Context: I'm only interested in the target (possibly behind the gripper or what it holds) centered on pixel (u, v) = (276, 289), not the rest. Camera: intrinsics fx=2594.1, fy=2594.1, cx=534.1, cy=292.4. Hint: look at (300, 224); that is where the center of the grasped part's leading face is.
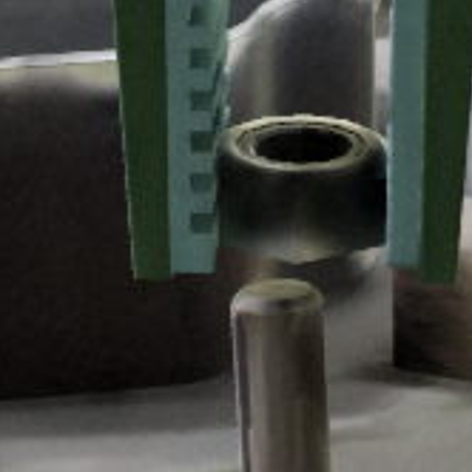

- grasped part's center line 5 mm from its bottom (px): (300, 176)
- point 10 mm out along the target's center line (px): (271, 192)
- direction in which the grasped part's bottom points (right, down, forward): [-0.04, 0.91, 0.41]
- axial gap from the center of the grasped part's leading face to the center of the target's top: 6.9 mm
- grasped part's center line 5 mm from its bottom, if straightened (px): (298, 175)
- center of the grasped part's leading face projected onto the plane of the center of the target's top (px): (304, 291)
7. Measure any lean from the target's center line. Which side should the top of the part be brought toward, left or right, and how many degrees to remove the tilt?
Left, 2.7°
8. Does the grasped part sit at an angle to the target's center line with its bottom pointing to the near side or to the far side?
far side
